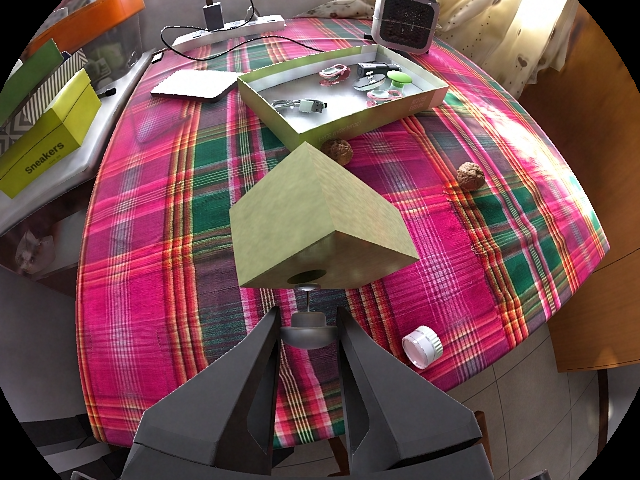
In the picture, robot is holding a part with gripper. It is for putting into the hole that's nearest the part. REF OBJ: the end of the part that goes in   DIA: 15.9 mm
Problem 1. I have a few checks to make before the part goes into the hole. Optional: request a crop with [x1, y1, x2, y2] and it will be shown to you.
[260, 240, 380, 360]
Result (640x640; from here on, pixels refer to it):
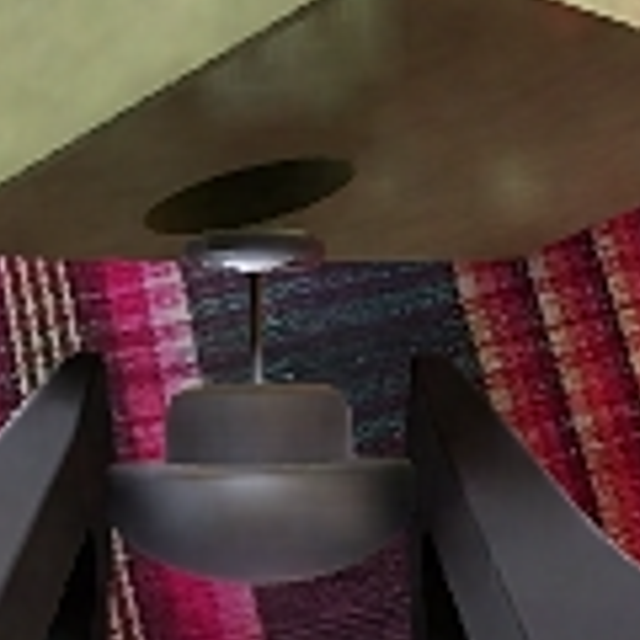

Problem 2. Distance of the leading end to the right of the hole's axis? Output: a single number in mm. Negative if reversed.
-0.5

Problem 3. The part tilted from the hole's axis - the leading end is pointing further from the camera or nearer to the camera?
nearer

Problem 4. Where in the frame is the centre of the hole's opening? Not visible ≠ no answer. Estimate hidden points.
(250, 198)

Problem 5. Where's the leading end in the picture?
(253, 233)

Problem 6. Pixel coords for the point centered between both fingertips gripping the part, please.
(258, 408)

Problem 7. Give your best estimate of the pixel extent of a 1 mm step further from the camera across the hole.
2.9

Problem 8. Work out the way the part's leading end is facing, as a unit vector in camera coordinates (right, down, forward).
[-0.03, -0.95, 0.31]

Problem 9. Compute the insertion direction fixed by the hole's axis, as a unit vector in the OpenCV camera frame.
[-0.26, -0.89, 0.38]

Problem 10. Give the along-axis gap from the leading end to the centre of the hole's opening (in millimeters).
3.3 mm

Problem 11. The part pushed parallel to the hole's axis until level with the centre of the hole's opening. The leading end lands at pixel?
(244, 198)

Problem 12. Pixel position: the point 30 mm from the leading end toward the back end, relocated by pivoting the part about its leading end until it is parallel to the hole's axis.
(345, 569)
